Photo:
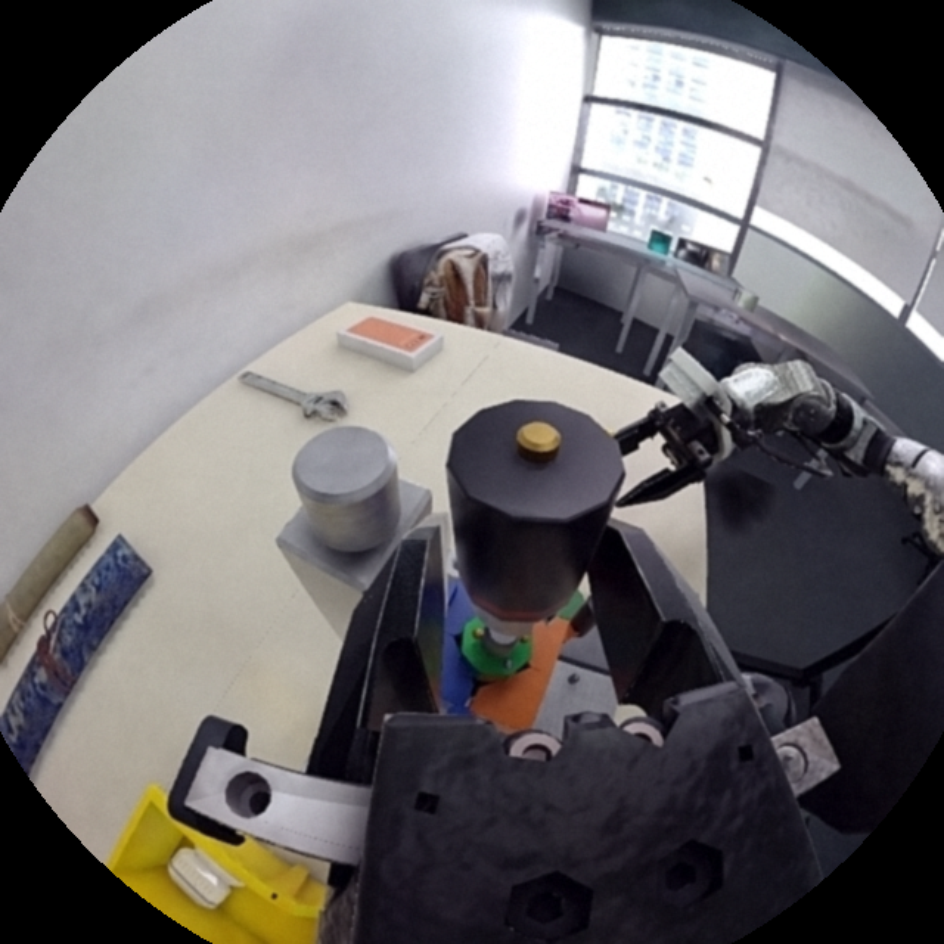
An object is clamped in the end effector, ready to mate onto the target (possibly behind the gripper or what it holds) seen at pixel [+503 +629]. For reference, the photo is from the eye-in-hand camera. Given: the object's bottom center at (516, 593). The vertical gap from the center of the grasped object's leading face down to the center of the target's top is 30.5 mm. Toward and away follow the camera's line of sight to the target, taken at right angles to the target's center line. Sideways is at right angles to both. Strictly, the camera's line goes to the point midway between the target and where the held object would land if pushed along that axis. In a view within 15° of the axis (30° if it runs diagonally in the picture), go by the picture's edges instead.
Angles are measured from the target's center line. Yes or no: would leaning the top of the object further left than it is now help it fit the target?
no
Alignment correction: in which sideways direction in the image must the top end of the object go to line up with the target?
Right
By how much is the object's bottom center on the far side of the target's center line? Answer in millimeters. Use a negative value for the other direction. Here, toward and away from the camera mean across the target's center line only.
1.7
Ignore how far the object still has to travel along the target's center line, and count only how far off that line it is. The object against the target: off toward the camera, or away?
away
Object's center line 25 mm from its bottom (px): (523, 552)
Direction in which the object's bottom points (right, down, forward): [0.03, 0.70, 0.72]
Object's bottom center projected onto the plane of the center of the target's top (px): (501, 624)
